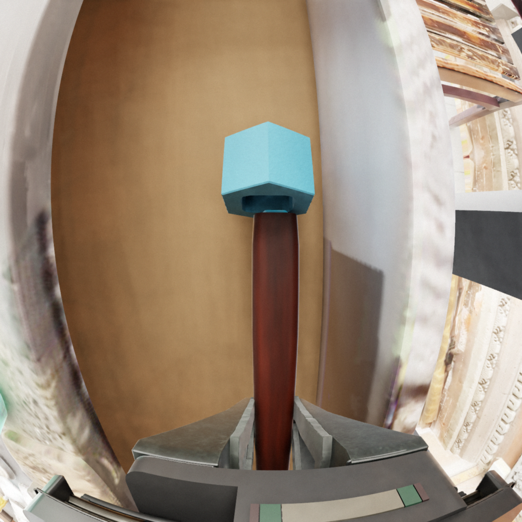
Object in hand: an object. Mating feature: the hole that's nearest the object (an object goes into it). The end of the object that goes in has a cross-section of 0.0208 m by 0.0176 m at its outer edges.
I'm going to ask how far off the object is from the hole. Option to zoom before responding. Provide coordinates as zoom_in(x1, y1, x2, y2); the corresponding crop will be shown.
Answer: zoom_in(140, 140, 380, 380)
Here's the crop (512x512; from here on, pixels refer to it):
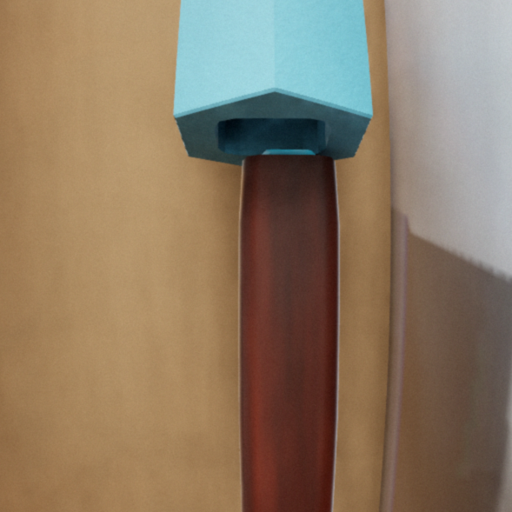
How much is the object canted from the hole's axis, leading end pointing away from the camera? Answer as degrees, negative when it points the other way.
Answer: 0.3
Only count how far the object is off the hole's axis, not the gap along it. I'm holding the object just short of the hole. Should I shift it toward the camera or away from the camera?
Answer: I should shift it toward the camera.
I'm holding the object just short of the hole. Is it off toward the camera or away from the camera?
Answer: It's off away from the camera.
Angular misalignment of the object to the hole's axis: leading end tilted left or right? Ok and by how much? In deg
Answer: Right, 0.6 degrees
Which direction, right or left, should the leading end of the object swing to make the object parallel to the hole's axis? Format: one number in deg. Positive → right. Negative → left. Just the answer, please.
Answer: -0.6
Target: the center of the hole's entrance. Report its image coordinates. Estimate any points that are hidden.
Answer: (272, 138)
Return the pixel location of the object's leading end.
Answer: (288, 155)
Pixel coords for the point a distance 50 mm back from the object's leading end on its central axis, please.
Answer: (287, 383)
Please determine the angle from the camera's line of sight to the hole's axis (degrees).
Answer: 67.9 degrees
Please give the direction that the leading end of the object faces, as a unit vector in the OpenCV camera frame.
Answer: [0.01, -0.98, 0.18]
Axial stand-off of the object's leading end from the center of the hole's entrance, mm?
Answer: 1 mm
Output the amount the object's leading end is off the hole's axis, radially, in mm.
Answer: 9 mm
